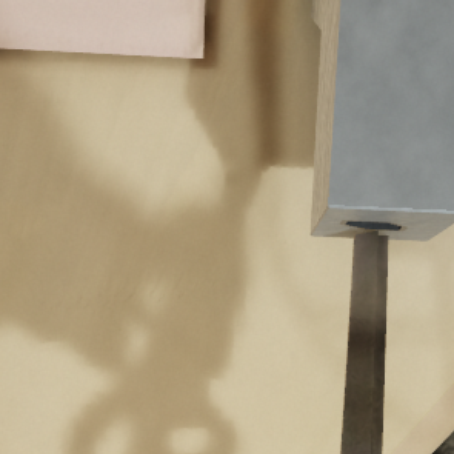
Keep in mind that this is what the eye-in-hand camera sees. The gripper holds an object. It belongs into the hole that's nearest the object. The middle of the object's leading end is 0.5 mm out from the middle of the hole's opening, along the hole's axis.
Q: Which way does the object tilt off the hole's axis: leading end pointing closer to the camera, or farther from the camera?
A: farther
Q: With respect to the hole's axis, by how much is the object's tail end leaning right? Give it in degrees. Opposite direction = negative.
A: 2.6
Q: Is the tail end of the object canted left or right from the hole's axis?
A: right
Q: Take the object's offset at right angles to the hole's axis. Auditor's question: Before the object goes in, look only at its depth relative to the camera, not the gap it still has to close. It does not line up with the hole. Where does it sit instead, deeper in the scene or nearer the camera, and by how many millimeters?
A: Deeper in the scene, 3.9 mm
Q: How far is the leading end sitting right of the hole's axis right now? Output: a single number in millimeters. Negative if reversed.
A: -0.5
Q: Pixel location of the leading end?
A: [371, 231]
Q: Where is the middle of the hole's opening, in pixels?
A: [373, 225]
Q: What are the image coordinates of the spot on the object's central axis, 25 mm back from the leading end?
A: [367, 332]
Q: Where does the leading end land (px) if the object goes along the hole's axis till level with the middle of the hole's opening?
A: [371, 229]
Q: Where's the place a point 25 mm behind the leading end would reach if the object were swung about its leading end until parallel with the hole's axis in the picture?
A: [363, 333]
